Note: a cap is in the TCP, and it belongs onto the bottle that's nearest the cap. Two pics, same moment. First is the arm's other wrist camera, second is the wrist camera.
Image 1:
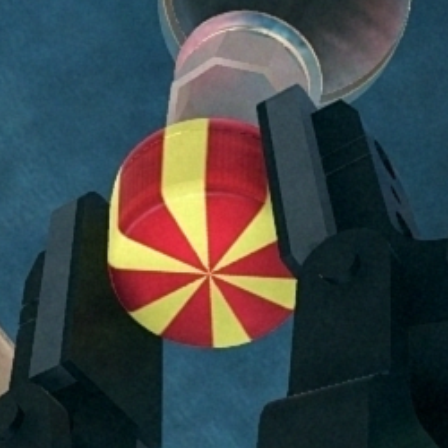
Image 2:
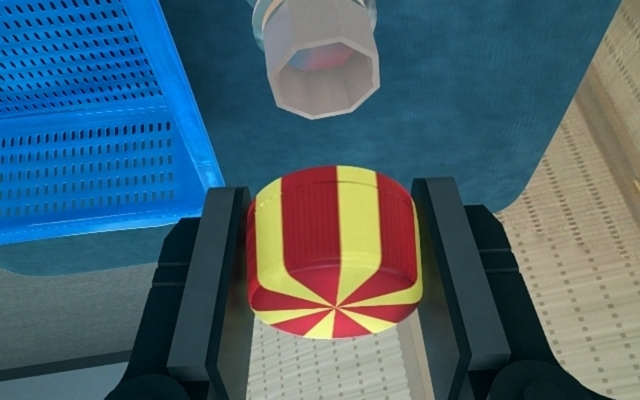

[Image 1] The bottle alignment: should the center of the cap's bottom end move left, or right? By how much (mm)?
2.4 mm left
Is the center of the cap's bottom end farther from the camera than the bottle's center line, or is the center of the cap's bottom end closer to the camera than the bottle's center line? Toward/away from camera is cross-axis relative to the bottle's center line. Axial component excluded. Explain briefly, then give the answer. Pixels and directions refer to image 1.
Image 1: leading end at (213, 205), bottle at (231, 121)
Image 2: leading end at (331, 220), bottle at (325, 81)
Let g be the gap along the axis, d the offset away from image 1's camera, and s the offset to the right in image 1
s ≈ 2.4 mm
In image 1 it looks 13.3 mm out along the axis: 0.45 g + 0.89 d - 0.01 s = 13.3
In image 2 it looks 25.4 mm out along the axis: 0.73 g - 0.38 d - 0.56 s = 25.4
Solving: g = 35.2 mm, d = -2.8 mm
So: Closer
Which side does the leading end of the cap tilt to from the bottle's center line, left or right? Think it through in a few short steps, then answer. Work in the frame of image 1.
Leading end at (213, 205)
10 mm back along its center line: (211, 241)
If it were straight, that would be at (200, 237)
The difference has a component of 11.2 px right
At about 6.69 px/mm, that's 11.2 / 6.69 = 1.7 mm
Its back end leans asin(1.7 / 10) = 10° that way, so its leading end points left
So: Left
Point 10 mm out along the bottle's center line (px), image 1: (221, 144)
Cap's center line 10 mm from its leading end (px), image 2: (333, 266)
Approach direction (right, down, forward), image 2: [-0.13, -0.86, 0.50]
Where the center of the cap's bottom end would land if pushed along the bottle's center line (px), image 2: (309, 83)
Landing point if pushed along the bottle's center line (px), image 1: (248, 114)
